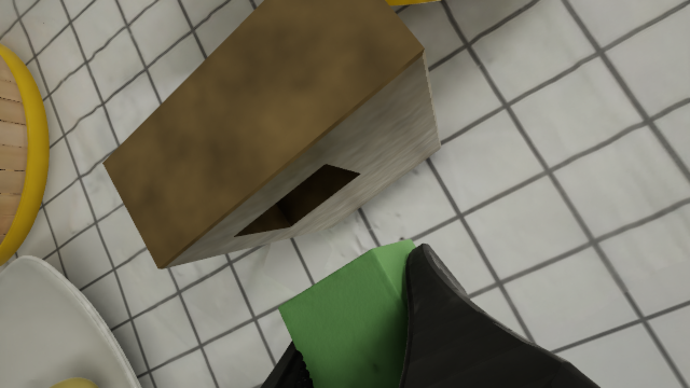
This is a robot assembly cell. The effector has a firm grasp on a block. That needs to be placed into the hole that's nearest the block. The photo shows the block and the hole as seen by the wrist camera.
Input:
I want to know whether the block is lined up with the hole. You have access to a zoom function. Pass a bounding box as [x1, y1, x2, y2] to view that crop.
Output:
[170, 38, 520, 388]
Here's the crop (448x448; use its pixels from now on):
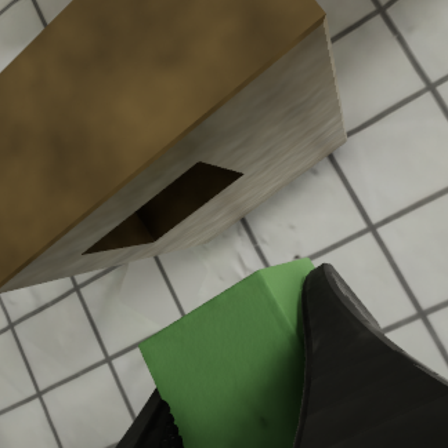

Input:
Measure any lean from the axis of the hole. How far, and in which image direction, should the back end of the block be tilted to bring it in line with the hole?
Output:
5° to the right

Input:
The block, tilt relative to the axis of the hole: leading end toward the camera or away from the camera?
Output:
Away

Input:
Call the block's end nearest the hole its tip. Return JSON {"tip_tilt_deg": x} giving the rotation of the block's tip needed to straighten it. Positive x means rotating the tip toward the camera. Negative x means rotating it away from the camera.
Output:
{"tip_tilt_deg": 5}

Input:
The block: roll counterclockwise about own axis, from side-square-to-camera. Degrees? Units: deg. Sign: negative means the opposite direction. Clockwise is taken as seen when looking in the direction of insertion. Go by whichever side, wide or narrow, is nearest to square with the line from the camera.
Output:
27

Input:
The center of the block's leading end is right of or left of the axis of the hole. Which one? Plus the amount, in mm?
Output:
0.3 mm right

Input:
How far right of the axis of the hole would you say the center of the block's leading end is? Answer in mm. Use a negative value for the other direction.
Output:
0.3

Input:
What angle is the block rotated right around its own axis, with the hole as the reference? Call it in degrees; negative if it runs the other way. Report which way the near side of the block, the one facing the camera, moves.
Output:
-6

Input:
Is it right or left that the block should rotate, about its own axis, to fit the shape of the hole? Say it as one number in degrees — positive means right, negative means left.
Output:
6

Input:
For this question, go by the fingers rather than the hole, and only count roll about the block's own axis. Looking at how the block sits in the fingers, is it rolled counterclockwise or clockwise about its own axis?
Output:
Counterclockwise
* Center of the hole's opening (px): (172, 209)
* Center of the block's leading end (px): (230, 296)
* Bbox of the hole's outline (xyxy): [79, 160, 244, 255]
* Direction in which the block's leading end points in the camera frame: [-0.47, -0.83, 0.28]
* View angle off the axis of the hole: 76 degrees
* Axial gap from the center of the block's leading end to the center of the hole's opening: 25.7 mm
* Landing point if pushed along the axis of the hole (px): (173, 208)
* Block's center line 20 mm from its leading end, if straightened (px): (279, 370)
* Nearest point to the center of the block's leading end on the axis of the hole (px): (229, 296)
